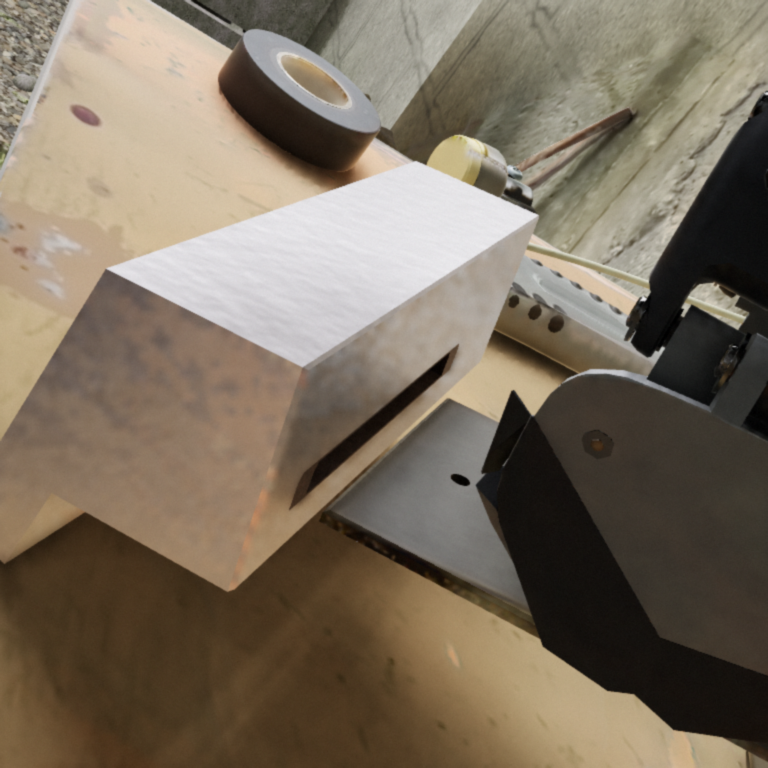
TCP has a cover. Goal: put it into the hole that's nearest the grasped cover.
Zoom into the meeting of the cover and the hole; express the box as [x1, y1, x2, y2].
[210, 290, 520, 600]
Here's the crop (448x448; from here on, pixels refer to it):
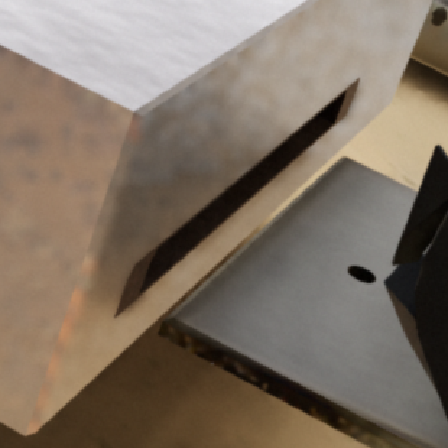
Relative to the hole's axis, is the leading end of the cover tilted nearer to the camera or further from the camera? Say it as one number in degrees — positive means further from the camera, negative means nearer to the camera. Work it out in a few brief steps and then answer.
If it were straight, the cover would be seen about 79° from end-on
It's seen about 79° from end-on
Its rear end leans 79 - 79 = 0°
So: 0
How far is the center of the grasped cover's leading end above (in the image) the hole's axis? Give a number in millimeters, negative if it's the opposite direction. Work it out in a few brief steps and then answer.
Leading end at (261, 231), hole at (257, 178)
Gap along the axis ≈ 3.8 mm
Pushed straight in, it lands at (236, 218)
Its miss has a component of 45.3 px toward the bottom of the picture
Scale that way ≈ 7.49 px/mm
Offset = 45.3 / 7.49 = 6.0 mm
So: -6.0
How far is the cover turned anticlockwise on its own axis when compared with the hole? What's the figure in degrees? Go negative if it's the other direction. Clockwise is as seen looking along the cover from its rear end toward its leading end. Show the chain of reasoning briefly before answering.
Across its leading end, its midline runs from (258, 239) to (264, 223)
Matched to the hole, that would run from (258, 238) to (264, 223)
So it's rolled about 1° clockwise
So: -1
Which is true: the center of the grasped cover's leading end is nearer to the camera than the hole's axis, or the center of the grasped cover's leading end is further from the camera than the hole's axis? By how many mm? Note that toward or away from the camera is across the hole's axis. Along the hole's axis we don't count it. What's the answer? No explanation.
nearer, 0.2 mm
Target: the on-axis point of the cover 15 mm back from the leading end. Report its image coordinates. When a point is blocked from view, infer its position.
(361, 282)
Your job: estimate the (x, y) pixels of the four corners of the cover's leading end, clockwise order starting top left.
(162, 315), (343, 152), (338, 166), (155, 332)
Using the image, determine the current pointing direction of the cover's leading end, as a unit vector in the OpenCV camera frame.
[-0.87, -0.44, 0.23]
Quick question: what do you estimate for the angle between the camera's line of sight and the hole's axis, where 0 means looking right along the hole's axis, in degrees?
78°
